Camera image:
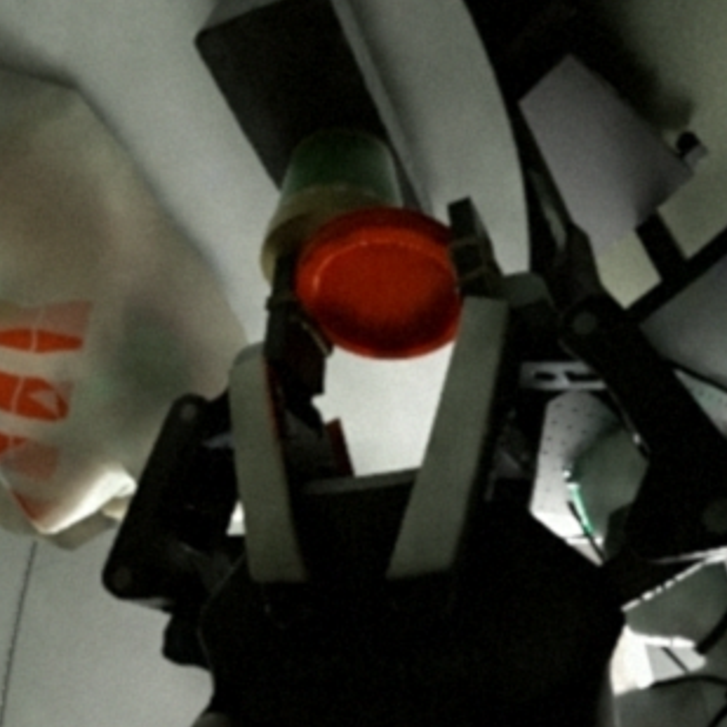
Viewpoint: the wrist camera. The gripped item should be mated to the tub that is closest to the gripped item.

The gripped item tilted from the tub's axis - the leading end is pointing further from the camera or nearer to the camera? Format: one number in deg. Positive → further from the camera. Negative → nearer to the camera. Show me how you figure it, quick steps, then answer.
Leading end at (387, 283)
10 mm back along its center line: (385, 307)
If it were straight, that would be at (389, 311)
The difference has a component of 3.5 px nearer to the camera
At about 2.33 px/mm, that's 3.5 / 2.33 = 1.5 mm
Its rear end leans asin(1.5 / 10) = 9° that way, so its leading end points further from the camera
Final answer: +9
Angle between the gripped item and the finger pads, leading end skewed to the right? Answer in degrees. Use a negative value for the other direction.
-1
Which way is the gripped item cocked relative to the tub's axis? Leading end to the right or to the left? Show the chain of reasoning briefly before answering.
Leading end at (387, 283)
10 mm back along its center line: (385, 307)
If it were straight, that would be at (389, 311)
The difference has a component of 4.2 px to the left
At about 3.78 px/mm, that's 4.2 / 3.78 = 1.1 mm
Its rear end leans asin(1.1 / 10) = 6° that way, so its leading end points to the right
Final answer: right
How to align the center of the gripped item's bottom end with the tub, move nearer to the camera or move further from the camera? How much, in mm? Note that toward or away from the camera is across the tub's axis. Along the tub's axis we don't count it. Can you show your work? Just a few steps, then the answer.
Leading end at (387, 283), tub at (337, 267)
Gap along the axis ≈ 9.8 mm
Pushed straight on, it lands at (385, 258)
Its miss has a component of 8.4 px nearer to the camera
Scale that way ≈ 2.33 px/mm
Offset = 8.4 / 2.33 = 3.6 mm
Final answer: further, 3.6 mm
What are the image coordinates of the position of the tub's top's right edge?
(416, 266)
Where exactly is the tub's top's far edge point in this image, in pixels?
(340, 316)
